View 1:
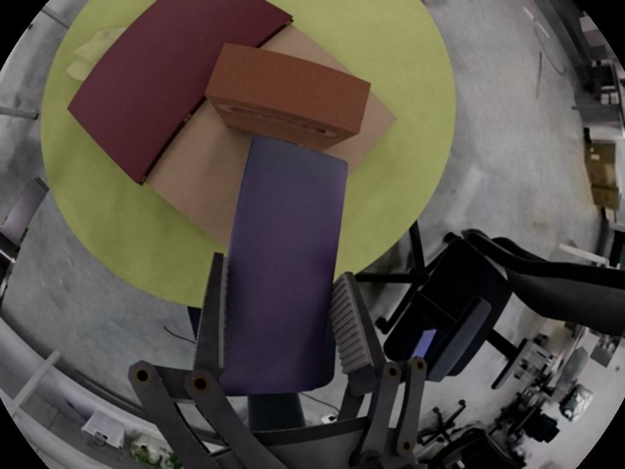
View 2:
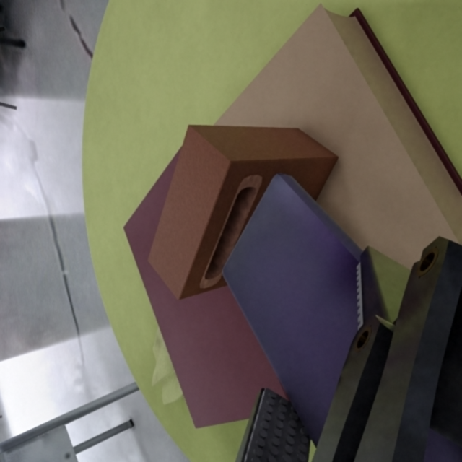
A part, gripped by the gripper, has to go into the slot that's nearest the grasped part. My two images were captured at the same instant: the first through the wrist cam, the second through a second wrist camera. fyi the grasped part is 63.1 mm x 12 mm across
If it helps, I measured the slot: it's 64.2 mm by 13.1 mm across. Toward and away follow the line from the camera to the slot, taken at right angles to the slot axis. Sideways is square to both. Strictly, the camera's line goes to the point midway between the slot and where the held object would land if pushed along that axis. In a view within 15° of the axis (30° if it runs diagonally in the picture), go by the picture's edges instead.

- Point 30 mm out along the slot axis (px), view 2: (263, 272)
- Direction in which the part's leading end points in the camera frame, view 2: [-0.37, -0.59, 0.72]
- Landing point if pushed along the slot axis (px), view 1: (308, 125)
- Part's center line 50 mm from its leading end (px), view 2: (302, 294)
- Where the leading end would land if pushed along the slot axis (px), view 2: (235, 207)
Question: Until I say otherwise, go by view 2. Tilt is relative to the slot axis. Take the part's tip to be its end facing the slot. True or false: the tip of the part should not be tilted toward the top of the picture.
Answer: True
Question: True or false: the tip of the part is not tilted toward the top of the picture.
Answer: False
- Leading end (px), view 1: (302, 148)
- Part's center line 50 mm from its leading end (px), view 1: (289, 228)
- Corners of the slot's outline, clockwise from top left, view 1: (226, 105), (328, 130), (323, 134), (229, 111)
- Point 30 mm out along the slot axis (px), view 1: (264, 164)
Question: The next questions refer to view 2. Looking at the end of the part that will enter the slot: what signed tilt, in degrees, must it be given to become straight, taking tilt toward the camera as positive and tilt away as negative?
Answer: 15°
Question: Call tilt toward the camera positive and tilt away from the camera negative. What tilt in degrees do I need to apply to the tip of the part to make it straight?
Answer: +15°
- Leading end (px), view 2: (253, 224)
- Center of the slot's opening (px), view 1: (277, 119)
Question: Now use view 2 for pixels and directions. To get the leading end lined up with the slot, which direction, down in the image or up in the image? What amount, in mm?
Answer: Down, 13 mm
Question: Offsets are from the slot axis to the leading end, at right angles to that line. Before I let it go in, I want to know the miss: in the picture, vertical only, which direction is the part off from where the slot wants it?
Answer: Up
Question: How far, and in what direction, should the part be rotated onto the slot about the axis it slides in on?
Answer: 9 degrees counterclockwise
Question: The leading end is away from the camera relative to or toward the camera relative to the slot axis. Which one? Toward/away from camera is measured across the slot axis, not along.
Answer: Toward
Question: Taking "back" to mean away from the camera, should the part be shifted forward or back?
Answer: back
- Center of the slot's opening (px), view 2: (229, 236)
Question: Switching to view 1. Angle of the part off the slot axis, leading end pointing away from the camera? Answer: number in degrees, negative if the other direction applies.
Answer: 16
